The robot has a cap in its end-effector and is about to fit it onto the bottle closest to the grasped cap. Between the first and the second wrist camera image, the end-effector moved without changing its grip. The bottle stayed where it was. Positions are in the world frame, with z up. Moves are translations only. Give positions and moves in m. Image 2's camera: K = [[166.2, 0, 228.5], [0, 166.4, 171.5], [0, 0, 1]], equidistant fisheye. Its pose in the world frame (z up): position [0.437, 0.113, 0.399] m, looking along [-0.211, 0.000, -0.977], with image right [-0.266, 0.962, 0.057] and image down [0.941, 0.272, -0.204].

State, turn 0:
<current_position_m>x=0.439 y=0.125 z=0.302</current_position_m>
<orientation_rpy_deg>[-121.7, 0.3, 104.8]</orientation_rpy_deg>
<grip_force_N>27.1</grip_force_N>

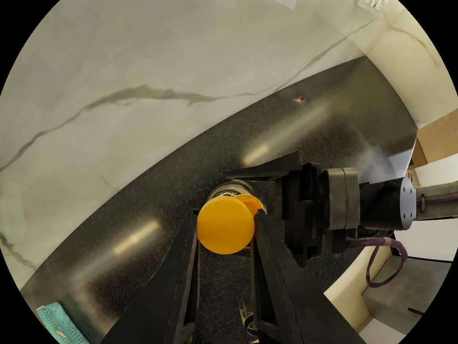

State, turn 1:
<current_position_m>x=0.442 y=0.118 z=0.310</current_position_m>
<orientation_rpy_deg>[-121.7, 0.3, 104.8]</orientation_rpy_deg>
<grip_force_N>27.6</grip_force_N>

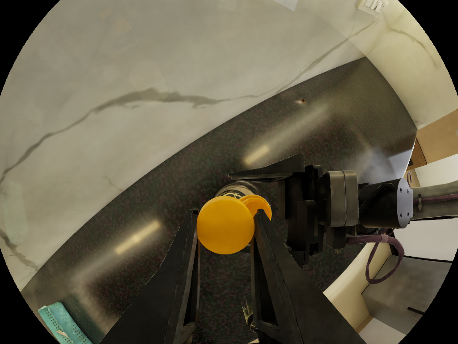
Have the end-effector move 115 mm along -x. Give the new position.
x=0.327 y=0.118 z=0.310
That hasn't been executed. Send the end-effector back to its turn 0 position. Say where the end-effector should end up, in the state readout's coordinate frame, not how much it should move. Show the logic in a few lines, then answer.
Now at x=0.442 y=0.118 z=0.310
Move by x=-0.003 y=0.007 z=-0.008
x: 0.442 - 0.003 = 0.439
y: 0.118 + 0.007 = 0.125
z: 0.310 - 0.008 = 0.302
Final answer: x=0.439 y=0.125 z=0.302
